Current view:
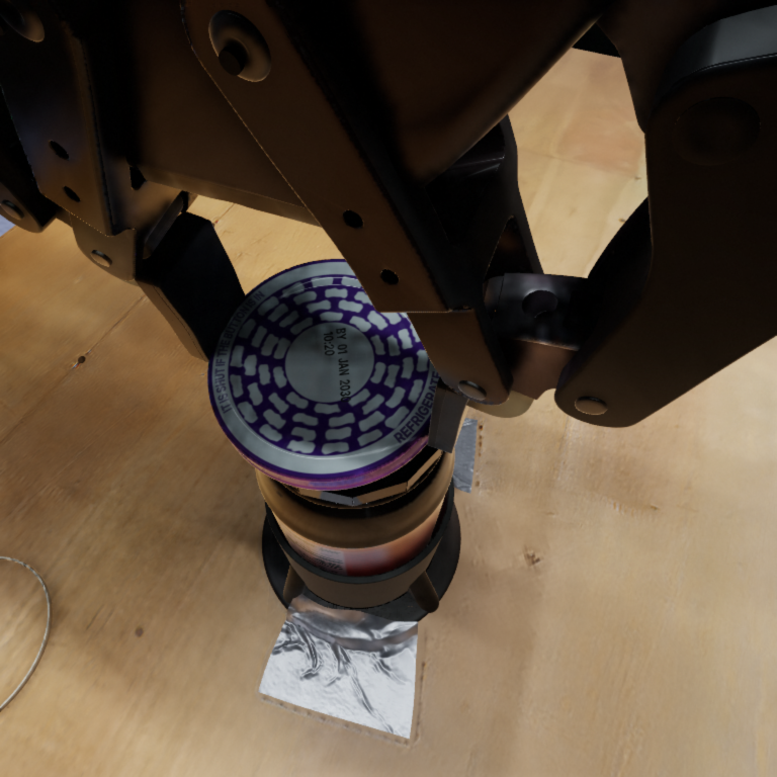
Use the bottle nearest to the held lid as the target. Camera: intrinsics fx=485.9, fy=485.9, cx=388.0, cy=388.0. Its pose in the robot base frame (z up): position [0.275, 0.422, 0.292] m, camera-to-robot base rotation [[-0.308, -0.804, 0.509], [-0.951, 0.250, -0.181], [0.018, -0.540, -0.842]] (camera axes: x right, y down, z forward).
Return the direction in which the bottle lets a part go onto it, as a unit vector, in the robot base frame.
[0.00, 0.00, -1.00]
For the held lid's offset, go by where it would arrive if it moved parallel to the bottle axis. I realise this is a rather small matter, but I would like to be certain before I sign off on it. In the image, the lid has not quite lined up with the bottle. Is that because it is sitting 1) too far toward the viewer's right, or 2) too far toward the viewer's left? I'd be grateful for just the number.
2
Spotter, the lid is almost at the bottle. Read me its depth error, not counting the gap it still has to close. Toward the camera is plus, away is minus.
-2.6 mm
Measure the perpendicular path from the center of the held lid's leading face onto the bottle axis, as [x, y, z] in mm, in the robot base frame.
[-3.4, -4.0, 0.0]
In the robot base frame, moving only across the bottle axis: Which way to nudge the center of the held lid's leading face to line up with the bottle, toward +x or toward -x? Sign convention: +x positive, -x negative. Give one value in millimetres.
-3.4
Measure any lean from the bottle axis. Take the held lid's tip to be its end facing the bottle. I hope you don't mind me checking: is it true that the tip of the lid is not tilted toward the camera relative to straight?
Yes
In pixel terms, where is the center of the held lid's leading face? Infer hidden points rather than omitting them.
(333, 371)
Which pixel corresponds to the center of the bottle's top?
(352, 401)
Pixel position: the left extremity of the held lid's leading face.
(216, 389)
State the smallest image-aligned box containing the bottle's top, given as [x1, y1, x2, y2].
[252, 326, 449, 496]
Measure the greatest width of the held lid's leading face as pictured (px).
240 px
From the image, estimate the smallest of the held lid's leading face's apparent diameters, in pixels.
213 px
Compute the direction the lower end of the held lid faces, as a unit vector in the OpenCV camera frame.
[0.06, 0.39, 0.92]
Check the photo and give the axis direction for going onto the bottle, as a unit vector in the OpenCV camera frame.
[-0.02, 0.54, 0.84]
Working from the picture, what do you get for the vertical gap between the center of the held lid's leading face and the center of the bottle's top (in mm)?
12.8 mm
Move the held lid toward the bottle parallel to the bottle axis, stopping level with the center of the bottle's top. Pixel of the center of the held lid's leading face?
(336, 395)
